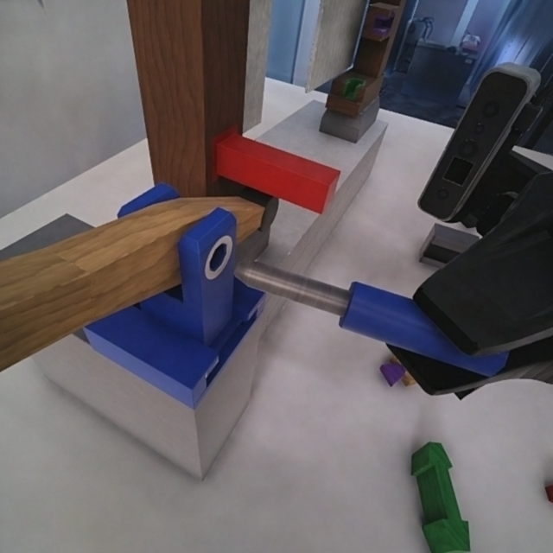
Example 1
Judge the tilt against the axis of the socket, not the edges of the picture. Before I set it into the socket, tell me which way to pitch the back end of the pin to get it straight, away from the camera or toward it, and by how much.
Toward the camera by 8°
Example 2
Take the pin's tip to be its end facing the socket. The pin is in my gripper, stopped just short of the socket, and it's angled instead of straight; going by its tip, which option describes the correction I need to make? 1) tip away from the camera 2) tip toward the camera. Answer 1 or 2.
1
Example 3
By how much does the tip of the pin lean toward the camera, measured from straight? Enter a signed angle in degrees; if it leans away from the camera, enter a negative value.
8°
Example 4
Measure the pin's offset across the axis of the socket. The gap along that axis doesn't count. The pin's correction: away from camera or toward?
Away from the camera.
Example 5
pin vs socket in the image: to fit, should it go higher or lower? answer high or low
high
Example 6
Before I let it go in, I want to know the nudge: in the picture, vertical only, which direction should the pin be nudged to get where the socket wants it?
Up
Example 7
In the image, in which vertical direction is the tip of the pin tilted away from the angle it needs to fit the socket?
Down
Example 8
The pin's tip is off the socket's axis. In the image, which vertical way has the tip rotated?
Down
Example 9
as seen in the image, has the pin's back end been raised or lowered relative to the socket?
it's been raised.
